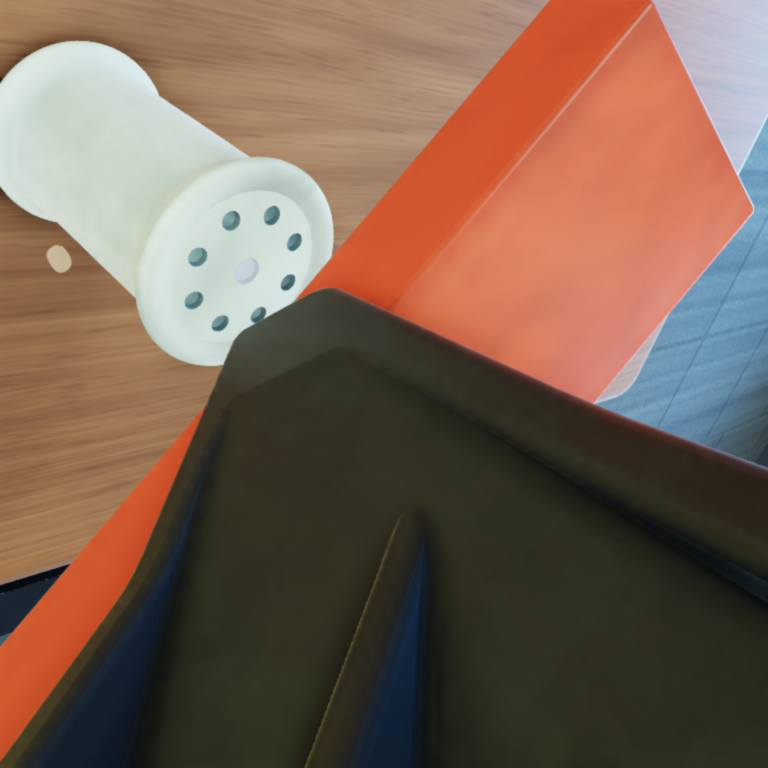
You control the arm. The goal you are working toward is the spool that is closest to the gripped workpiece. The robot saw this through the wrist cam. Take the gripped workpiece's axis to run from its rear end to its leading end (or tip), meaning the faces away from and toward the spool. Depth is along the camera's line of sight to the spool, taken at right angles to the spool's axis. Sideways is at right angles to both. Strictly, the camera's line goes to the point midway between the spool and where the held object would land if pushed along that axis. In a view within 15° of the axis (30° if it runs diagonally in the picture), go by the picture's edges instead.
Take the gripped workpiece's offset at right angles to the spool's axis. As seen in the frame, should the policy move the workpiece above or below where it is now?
Above
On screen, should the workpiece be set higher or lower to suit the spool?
higher
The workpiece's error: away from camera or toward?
Toward the camera.
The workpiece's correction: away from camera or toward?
Away from the camera.
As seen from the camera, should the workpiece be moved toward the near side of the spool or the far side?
far
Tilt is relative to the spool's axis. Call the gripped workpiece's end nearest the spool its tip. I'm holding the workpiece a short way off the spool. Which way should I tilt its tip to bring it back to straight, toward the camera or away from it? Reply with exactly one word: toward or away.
toward
